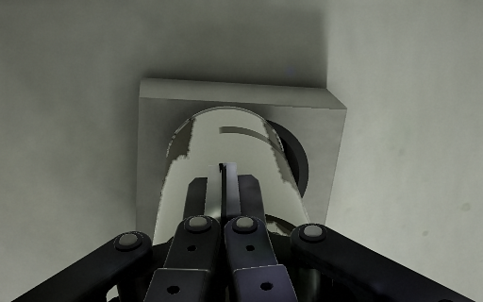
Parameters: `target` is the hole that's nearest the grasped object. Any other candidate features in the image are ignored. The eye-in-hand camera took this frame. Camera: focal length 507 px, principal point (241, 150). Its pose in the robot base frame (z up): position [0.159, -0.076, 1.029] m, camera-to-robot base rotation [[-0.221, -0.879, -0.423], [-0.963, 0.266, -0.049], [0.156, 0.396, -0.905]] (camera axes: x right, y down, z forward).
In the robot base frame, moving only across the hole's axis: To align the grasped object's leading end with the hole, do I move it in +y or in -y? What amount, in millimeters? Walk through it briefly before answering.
Move right ≈ 8.6 mm, along [0.06, -1.00, 0.00]
Move away from the camera ≈ 25.7 mm, along [-1.00, -0.06, 0.00]
y: 8.6 × -1.0 + 25.7 × -0.06 = -10.1 mm
Answer: 10.1 mm -y
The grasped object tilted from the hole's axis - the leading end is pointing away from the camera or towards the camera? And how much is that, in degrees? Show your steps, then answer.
If it were straight, the grasped object would be seen about 26° from end-on
It's seen about 25° from end-on
Its rear end leans 26 - 25 = 1° towards the camera, so its leading end points away from the camera
Answer: 1 deg away
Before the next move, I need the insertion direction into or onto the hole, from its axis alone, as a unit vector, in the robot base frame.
[0.00, 0.00, -1.00]
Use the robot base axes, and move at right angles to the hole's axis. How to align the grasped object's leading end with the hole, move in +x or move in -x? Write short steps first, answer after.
Move right ≈ 8.6 mm, along [0.06, -1.00, 0.00]
Move away from the camera ≈ 25.7 mm, along [-1.00, -0.06, 0.00]
x: 8.6 × 0.06 + 25.7 × -1.0 = -25.2 mm
Answer: -x
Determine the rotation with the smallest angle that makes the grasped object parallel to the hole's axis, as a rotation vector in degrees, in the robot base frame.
[5, -2, 0]
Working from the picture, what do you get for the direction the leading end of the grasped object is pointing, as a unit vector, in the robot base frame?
[-0.03, -0.08, -1.00]
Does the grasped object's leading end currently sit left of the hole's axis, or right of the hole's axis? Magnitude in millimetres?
8.6 mm left
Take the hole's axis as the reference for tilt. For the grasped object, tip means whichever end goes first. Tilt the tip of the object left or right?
Left
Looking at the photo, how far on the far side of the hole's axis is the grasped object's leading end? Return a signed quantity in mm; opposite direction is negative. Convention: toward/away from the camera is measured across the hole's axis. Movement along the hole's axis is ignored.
-25.7
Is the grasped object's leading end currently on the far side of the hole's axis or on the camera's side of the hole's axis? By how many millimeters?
25.7 mm to the camera's side
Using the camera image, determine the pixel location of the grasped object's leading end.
(225, 162)
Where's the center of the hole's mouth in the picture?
(245, 179)
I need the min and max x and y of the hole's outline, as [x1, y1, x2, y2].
[189, 127, 299, 227]
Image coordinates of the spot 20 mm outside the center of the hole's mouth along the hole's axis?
(250, 193)
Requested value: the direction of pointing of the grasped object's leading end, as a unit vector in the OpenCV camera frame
[-0.07, -0.39, 0.92]
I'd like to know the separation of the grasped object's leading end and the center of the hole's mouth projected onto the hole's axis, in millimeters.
19.1
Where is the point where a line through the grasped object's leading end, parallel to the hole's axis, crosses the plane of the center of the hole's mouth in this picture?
(221, 150)
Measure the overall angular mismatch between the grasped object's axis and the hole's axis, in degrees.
5
